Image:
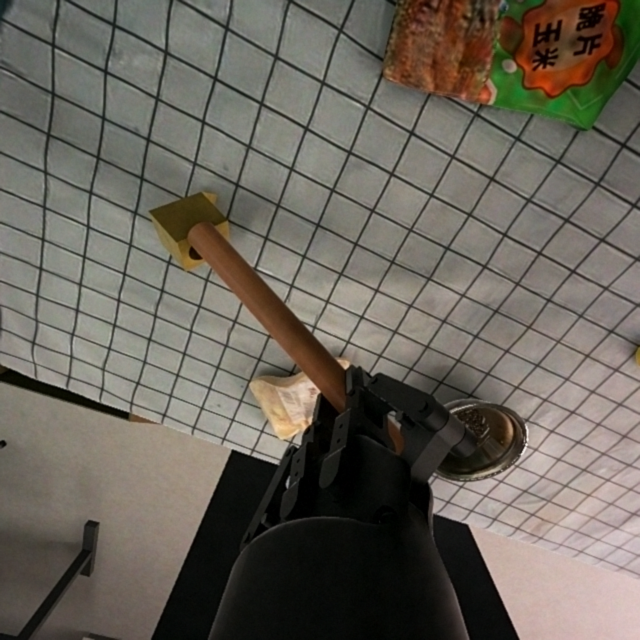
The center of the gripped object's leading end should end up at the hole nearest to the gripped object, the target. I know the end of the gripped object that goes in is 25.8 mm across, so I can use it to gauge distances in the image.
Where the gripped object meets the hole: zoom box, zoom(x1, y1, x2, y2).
zoom(120, 160, 270, 310)
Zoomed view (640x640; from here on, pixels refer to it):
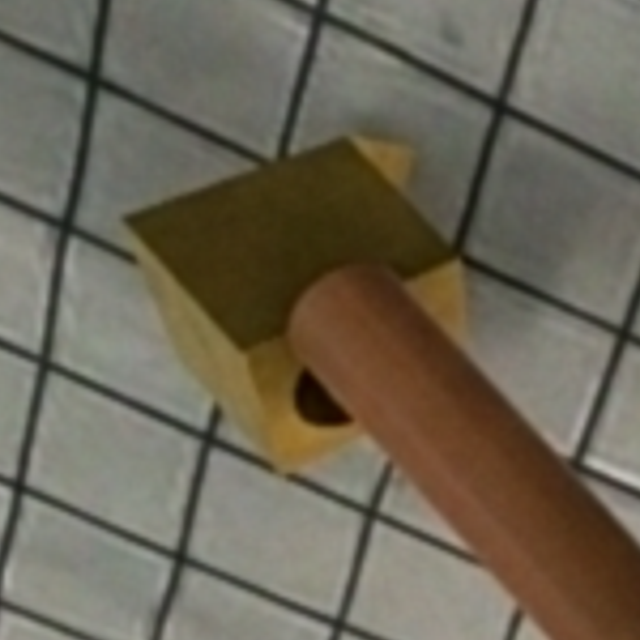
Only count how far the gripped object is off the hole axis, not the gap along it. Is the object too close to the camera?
Yes.
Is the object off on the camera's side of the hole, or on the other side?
the camera's side
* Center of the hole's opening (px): (352, 379)
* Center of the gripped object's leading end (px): (345, 313)
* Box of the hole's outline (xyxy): [293, 328, 408, 427]
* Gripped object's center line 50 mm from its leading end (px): (498, 483)
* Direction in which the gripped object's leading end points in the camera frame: [-0.67, -0.72, 0.15]
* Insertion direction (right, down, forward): [-0.68, -0.72, 0.15]
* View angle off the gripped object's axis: 53°
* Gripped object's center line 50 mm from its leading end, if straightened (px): (500, 482)
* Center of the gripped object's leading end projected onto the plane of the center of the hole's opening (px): (345, 313)
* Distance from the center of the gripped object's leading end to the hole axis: 20 mm
